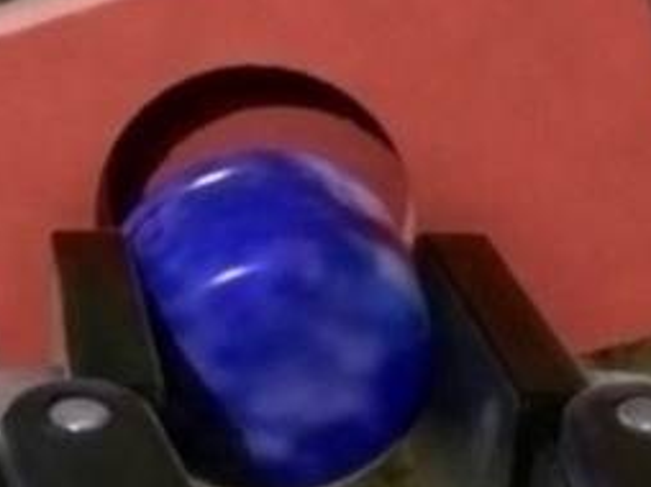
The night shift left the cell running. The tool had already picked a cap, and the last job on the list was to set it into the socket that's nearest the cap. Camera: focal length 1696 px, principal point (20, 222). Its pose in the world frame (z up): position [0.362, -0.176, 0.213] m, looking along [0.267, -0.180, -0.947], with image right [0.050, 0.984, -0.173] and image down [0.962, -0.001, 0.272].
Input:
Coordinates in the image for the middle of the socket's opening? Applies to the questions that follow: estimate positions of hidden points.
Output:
(252, 220)
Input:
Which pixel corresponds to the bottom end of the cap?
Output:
(254, 279)
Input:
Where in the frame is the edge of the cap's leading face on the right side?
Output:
(401, 284)
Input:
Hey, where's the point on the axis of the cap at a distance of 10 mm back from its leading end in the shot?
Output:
(268, 334)
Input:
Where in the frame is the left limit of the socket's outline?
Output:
(95, 198)
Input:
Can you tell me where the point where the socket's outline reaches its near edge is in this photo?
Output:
(275, 65)
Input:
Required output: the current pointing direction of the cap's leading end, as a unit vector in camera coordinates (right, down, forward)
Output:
[-0.02, -0.51, 0.86]
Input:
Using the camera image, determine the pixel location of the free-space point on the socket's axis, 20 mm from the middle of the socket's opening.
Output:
(243, 276)
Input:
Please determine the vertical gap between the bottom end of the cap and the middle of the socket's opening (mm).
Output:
10
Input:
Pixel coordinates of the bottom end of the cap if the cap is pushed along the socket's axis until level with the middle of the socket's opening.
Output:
(258, 251)
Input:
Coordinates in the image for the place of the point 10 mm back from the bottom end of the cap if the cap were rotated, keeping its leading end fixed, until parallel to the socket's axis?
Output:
(249, 310)
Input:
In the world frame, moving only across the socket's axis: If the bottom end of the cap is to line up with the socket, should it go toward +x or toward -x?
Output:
-x
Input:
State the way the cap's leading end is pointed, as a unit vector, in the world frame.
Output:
[-0.27, -0.17, -0.95]
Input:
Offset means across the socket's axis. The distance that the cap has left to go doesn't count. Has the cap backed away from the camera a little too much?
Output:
Yes
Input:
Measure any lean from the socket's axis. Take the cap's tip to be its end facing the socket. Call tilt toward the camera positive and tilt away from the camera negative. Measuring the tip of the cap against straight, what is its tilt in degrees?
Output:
+14°
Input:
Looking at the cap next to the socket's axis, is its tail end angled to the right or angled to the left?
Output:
Right
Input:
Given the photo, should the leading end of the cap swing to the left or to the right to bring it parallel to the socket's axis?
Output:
Right
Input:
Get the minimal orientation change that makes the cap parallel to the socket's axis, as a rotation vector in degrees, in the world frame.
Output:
[10, -15, 0]
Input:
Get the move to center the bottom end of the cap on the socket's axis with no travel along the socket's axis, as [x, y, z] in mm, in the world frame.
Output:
[-3.5, -0.6, 0.0]
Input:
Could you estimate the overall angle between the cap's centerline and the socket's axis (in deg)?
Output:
18
